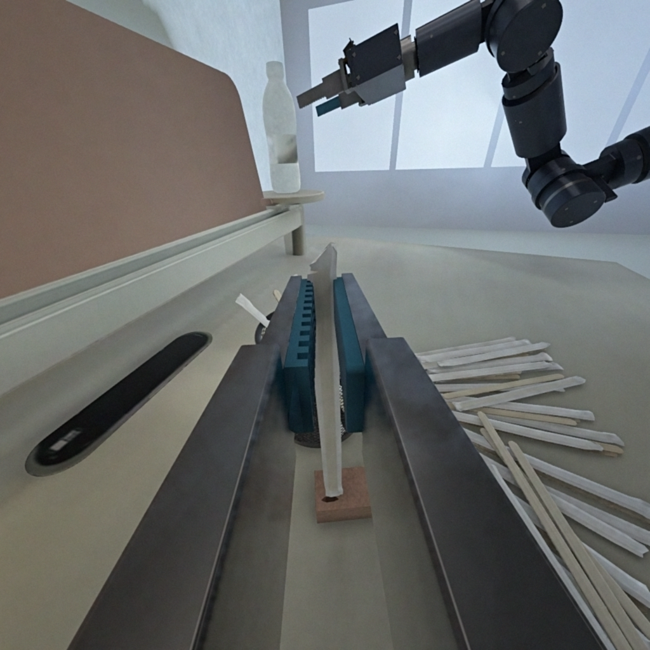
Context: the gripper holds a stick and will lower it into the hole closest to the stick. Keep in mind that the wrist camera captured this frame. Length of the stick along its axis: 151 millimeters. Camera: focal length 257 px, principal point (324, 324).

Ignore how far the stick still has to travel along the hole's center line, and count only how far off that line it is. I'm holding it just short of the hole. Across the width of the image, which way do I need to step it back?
To the left.
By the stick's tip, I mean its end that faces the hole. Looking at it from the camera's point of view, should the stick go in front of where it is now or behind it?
behind
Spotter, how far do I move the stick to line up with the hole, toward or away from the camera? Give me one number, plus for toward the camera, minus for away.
-5 mm
